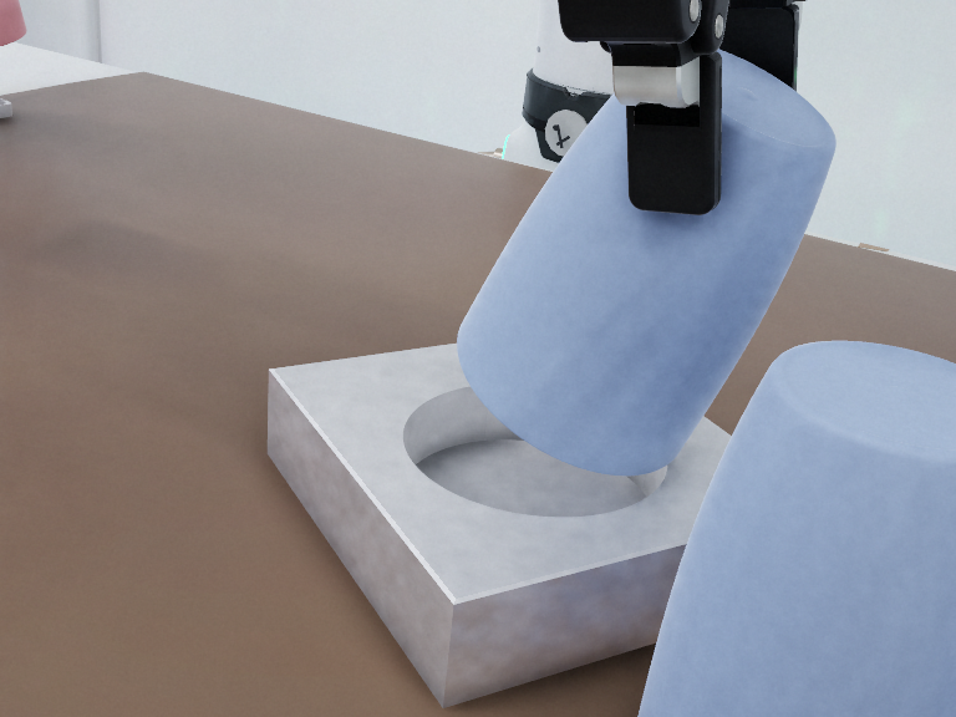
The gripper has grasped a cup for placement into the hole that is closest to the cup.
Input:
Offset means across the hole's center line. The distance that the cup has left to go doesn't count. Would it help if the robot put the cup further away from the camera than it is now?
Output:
No

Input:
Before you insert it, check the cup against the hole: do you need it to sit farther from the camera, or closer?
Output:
Closer

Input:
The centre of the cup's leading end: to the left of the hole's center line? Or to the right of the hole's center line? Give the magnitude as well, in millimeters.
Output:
Right, 8.7 mm

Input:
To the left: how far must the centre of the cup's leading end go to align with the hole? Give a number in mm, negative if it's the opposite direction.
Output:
+8.7

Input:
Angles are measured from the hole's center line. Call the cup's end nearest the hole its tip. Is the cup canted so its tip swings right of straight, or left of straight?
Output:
Left

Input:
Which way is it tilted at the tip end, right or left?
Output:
left

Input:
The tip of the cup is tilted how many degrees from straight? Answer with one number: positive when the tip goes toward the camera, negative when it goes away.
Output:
-10°

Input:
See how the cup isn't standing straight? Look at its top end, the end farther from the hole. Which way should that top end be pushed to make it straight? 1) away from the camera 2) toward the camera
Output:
1
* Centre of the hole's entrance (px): (535, 443)
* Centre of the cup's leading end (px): (572, 382)
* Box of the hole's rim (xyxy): [403, 383, 667, 517]
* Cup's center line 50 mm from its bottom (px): (648, 257)
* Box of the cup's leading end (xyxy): [455, 300, 682, 476]
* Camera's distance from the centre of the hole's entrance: 34.8 cm
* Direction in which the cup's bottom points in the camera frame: [-0.39, 0.73, 0.57]
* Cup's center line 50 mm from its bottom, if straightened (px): (594, 230)
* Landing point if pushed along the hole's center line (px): (565, 429)
